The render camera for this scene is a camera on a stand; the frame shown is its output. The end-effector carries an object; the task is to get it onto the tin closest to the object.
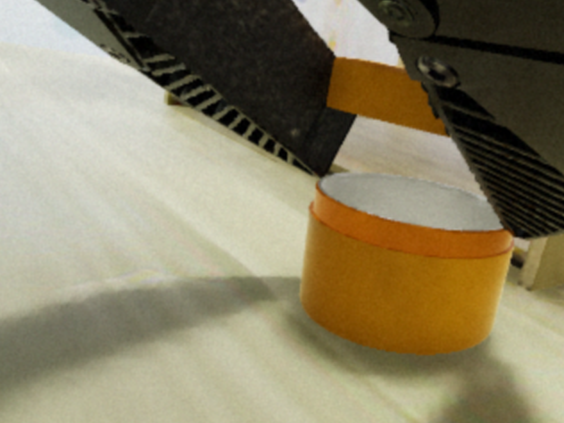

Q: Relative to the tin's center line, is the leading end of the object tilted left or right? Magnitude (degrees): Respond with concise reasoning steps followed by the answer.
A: Leading end at [434, 131]
10 mm back along its center line: [443, 90]
If it were straight, that would be at [441, 89]
The difference has a component of 1.5 px right
At about 4.2 px/mm, that's 1.5 / 4.2 = 0.4 mm
Its top leans asin(0.4 / 10) = 2° that way, so its leading end points left
Answer: 2 degrees left
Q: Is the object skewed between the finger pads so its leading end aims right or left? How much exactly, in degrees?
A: Can't tell exactly from this view: probably between 31 degrees left and 11 degrees right. A closer look or another angle would help.
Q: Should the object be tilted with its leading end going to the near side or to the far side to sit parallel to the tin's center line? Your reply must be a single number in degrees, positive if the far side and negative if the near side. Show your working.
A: If it were straight, the object would be seen about 84° from end-on
It's seen about 89° from end-on
Its top leans 89 - 84 = 5° to the far side, so its leading end points to the near side
Answer: 5
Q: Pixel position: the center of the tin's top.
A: [418, 198]
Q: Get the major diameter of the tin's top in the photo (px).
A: 203
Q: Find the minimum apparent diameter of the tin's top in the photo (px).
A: 47
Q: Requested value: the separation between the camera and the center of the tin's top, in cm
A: 13.7 cm
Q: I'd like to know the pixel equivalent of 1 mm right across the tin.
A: 4.0
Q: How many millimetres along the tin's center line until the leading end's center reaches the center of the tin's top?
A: 16.5 mm
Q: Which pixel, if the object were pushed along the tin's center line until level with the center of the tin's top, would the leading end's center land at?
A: [422, 196]
